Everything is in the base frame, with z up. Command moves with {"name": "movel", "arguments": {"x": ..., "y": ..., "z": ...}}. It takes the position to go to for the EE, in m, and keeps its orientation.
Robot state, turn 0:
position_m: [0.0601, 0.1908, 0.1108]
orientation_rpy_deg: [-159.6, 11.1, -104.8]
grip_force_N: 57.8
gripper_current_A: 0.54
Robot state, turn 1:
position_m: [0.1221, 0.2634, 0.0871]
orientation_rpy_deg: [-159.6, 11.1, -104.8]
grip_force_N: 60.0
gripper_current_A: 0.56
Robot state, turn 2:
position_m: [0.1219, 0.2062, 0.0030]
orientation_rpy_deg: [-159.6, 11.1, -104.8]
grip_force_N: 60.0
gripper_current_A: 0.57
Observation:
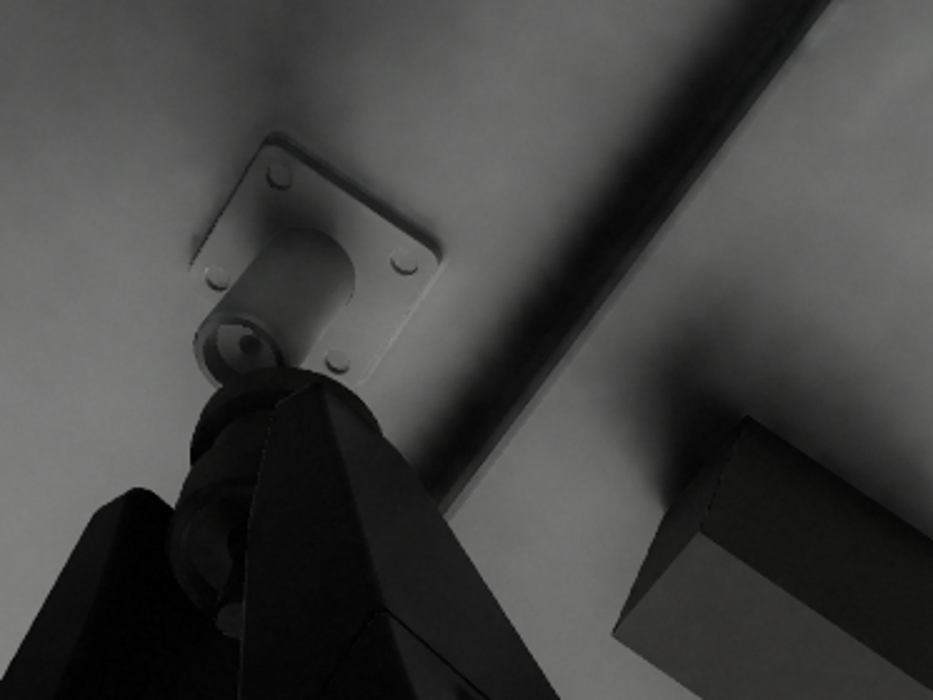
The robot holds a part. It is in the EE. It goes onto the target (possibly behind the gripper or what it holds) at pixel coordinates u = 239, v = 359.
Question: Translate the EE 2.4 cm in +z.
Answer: {"name": "movel", "arguments": {"x": 0.1219, "y": 0.2062, "z": 0.0270}}
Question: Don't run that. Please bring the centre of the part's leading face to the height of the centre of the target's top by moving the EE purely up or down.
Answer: {"name": "movel", "arguments": {"x": 0.1219, "y": 0.2062, "z": -0.0024}}
